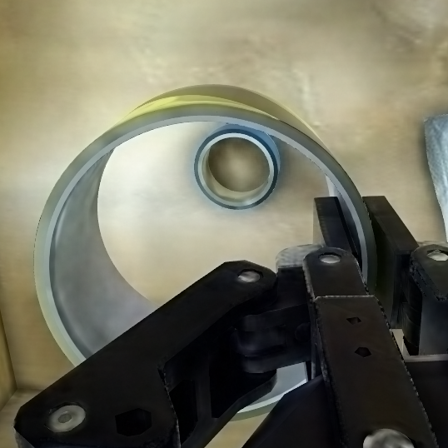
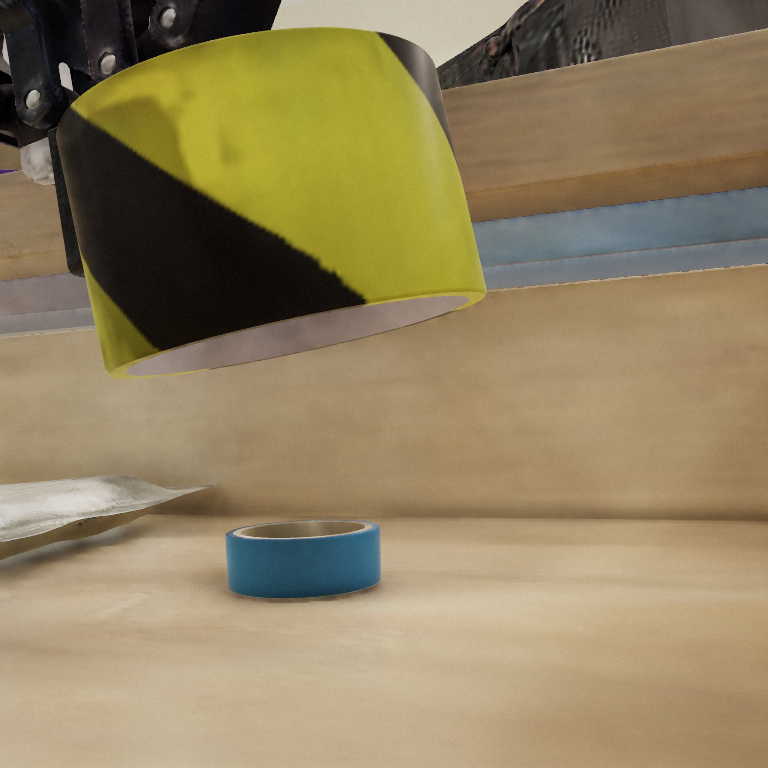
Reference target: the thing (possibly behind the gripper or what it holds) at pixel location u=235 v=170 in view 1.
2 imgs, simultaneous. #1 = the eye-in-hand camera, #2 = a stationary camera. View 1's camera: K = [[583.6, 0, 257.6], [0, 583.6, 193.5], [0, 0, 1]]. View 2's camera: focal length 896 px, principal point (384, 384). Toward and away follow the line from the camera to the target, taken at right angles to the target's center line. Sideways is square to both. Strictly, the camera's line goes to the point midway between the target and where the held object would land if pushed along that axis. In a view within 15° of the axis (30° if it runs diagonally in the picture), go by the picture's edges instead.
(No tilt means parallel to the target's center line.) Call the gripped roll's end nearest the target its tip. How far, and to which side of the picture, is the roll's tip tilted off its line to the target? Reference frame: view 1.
6° to the left
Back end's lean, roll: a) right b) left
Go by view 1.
a
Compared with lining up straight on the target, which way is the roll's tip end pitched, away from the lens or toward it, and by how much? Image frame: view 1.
Away from the lens, 8°
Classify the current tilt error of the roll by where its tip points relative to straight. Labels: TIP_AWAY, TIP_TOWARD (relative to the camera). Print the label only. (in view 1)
TIP_AWAY
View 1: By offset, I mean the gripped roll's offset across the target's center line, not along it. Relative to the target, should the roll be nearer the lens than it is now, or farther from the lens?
Nearer
